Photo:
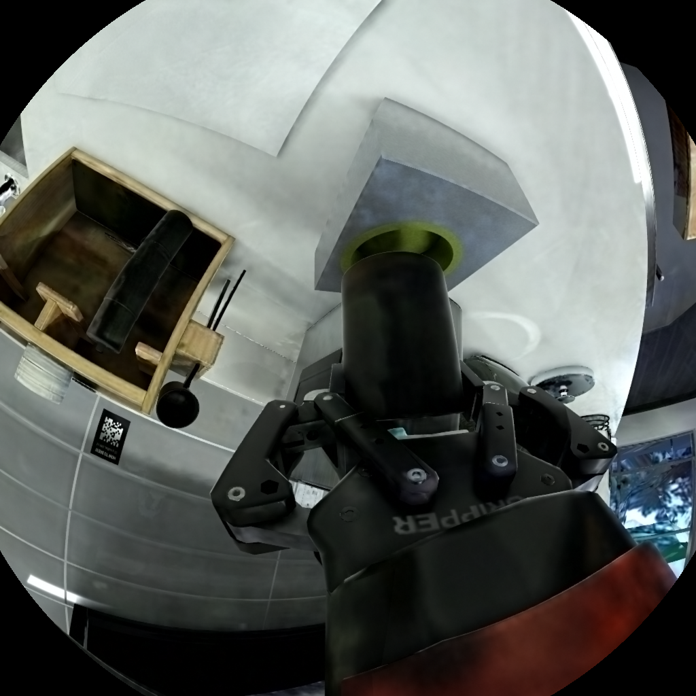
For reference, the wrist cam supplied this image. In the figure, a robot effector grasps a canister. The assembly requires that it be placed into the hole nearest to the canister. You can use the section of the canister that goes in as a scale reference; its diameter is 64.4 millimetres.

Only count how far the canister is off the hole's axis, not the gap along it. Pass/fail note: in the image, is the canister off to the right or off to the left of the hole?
Off to the left
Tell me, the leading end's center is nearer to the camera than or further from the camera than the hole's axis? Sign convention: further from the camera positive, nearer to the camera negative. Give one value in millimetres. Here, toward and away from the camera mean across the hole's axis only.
3.5
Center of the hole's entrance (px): (402, 262)
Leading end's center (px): (392, 279)
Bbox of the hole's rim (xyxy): [350, 228, 453, 287]
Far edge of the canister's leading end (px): (396, 301)
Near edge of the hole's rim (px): (398, 229)
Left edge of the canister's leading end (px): (342, 286)
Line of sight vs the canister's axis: 60°
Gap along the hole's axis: 9.4 mm
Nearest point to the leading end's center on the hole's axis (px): (404, 275)
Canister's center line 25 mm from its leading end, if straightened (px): (396, 316)
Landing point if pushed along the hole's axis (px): (390, 266)
